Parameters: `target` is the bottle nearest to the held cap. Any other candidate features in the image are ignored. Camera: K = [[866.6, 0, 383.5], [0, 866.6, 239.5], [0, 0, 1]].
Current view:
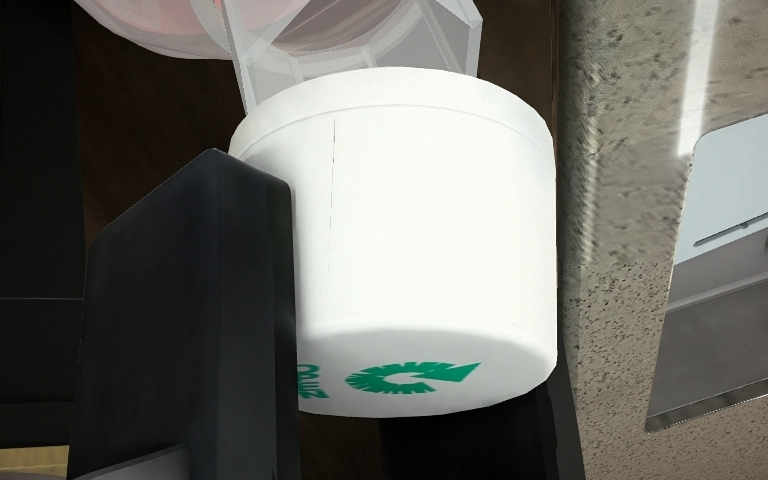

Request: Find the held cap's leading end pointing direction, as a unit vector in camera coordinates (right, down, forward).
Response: [-0.02, -0.91, 0.42]

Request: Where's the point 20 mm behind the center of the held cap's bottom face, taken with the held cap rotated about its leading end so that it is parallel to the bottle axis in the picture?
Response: [449, 317]

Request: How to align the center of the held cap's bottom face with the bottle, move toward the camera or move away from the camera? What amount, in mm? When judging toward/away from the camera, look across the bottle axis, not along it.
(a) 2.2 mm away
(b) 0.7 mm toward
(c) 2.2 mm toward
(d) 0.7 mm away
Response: c

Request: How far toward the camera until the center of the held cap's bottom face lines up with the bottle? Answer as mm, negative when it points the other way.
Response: +2.2

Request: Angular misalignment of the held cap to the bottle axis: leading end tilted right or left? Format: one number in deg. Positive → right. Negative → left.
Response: +17

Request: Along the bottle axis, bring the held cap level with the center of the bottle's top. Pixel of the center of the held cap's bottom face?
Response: [365, 95]

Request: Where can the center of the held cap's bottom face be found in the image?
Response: [390, 161]

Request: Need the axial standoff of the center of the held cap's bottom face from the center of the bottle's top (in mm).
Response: 10.4 mm

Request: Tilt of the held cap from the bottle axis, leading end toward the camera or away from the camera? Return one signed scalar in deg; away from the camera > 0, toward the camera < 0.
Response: -10

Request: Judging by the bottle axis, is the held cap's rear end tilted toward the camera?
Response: no

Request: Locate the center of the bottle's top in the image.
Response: [365, 79]

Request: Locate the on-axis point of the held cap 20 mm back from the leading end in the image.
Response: [394, 347]
